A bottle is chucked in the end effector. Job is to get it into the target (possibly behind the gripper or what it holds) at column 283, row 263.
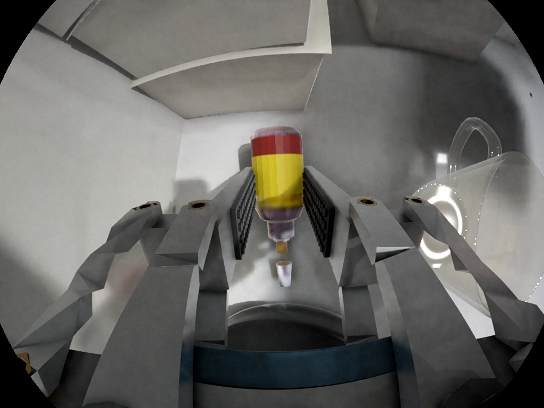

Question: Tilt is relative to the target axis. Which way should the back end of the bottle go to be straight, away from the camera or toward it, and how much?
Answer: Away from the camera, 7 degrees.
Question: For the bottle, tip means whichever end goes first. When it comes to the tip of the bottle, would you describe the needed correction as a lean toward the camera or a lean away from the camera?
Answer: Toward
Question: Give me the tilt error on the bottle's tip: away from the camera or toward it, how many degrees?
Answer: Away from the camera, 7°
